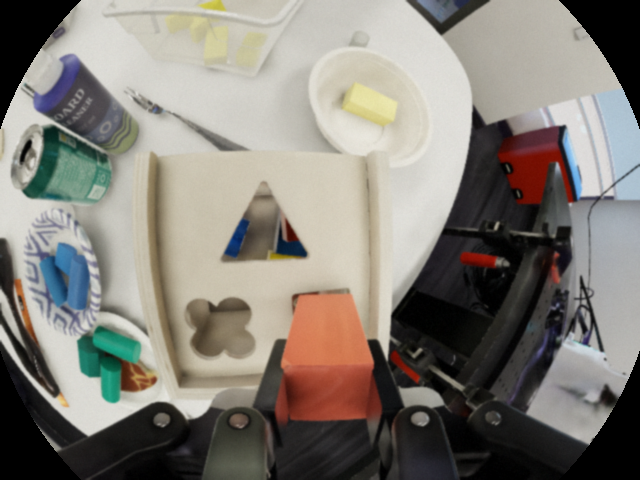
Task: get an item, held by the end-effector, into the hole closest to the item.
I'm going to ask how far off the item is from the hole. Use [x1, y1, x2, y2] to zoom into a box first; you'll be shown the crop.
[220, 220, 410, 410]
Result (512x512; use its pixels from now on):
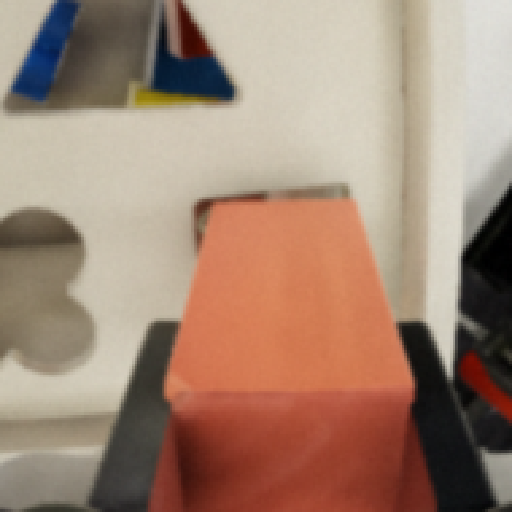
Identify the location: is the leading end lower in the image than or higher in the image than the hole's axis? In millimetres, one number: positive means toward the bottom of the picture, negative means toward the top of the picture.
-4.1
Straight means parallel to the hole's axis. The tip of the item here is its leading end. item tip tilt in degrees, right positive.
17
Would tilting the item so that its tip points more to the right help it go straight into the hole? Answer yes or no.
no
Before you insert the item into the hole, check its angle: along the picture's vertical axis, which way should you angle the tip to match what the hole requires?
Down
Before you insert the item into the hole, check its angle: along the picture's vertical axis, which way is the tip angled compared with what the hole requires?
Up
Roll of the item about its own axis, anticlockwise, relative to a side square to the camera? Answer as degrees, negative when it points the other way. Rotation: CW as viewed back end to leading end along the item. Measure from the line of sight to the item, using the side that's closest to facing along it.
0
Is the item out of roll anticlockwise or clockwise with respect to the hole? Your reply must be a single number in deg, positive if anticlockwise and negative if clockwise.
+1
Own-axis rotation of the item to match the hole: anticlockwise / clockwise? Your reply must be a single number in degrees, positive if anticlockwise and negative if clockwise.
-1
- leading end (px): (286, 263)
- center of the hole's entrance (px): (276, 267)
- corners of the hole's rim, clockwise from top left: (193, 200), (349, 182), (349, 321), (203, 347)
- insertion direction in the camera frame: [-0.29, -0.06, 0.96]
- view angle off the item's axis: 28°
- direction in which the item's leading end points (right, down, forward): [0.01, -0.15, 0.99]
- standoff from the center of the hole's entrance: 7.8 mm
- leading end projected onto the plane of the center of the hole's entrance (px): (275, 250)
